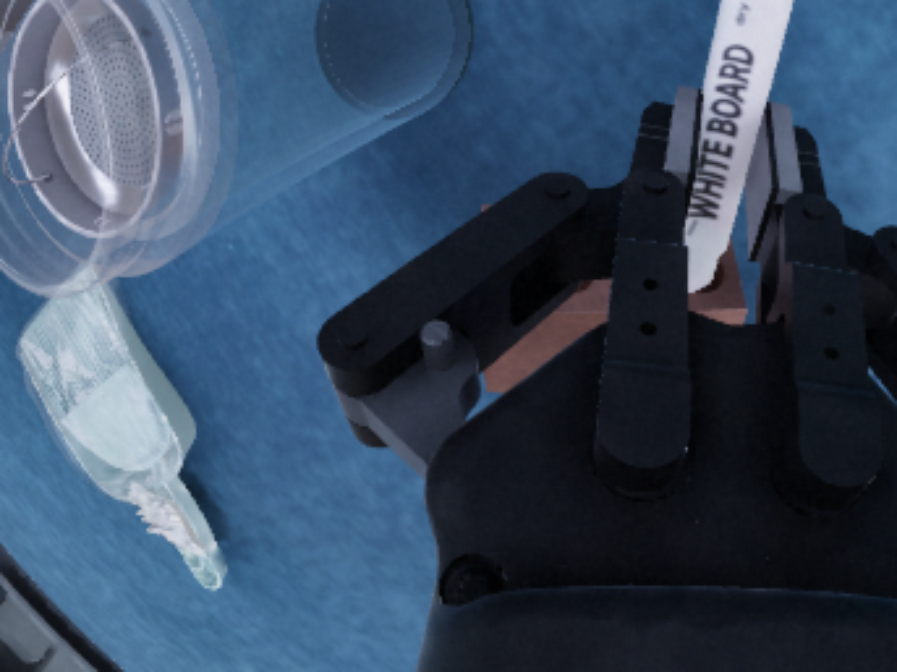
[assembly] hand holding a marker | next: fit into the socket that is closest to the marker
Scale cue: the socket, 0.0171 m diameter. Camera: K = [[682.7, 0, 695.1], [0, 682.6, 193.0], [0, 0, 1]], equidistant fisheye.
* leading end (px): [688, 285]

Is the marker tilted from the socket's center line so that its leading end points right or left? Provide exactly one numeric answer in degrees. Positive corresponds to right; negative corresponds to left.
-0.1
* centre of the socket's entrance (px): [698, 271]
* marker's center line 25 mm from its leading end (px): [703, 224]
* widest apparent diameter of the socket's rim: 55 px
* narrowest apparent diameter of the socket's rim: 42 px
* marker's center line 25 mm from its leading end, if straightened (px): [701, 230]
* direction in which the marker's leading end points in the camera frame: [-0.17, 0.77, 0.61]

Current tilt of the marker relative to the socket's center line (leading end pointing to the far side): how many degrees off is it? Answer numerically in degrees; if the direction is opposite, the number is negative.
-5.8
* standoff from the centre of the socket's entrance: 1.2 mm

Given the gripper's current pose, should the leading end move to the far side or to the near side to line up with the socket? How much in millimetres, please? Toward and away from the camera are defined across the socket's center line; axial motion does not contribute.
7.3 mm to the far side

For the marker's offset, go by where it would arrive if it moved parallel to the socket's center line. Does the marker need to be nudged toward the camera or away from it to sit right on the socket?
Away from it
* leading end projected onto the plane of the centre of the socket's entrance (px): [688, 287]
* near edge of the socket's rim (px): [693, 292]
